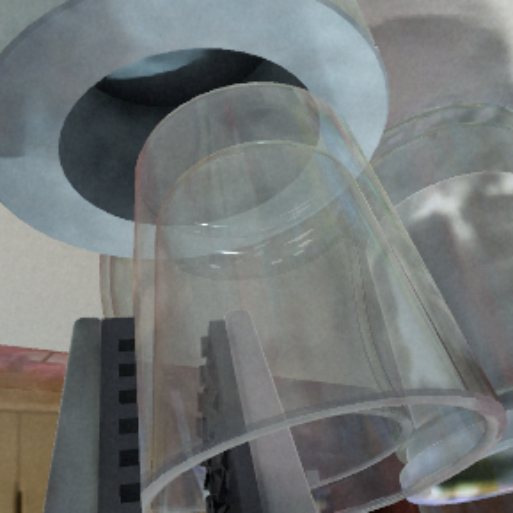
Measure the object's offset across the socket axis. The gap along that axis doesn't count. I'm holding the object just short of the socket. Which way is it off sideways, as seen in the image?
Right.
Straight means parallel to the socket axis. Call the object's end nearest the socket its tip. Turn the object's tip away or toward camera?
toward
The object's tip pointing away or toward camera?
away
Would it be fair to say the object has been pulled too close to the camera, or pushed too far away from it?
pushed
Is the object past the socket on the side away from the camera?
Yes
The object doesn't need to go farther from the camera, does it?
No, it doesn't.
